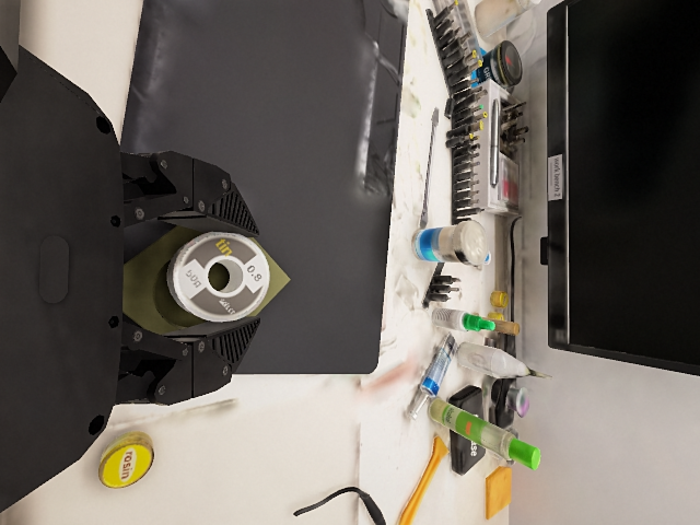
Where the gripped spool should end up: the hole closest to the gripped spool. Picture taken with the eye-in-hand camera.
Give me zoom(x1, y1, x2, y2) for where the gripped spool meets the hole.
zoom(90, 160, 310, 380)
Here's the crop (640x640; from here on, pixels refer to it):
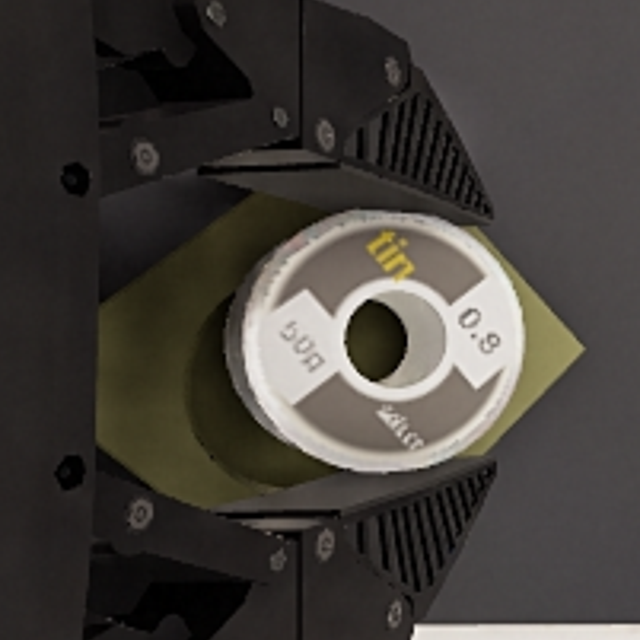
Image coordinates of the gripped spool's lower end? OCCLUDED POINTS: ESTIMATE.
(362, 341)
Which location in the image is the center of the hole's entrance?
(327, 382)
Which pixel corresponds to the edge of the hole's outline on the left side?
(181, 388)
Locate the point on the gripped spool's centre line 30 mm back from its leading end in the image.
(397, 341)
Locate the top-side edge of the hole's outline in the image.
(329, 261)
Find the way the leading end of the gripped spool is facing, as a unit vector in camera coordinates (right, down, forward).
[-0.62, 0.03, 0.79]
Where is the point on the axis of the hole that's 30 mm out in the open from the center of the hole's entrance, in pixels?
(352, 391)
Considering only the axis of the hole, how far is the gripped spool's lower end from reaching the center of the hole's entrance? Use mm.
Can't tell exactly when looking along the axis: roughly 0 to 15 mm. A look from the side would help.
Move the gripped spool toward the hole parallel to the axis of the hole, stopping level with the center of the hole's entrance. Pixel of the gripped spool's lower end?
(359, 340)
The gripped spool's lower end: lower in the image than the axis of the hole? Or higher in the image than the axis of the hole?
Higher
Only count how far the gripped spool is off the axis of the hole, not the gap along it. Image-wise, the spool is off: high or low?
High
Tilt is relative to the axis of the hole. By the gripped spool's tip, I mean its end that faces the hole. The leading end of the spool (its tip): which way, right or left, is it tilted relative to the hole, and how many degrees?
Left, 2°
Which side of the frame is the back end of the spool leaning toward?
Right
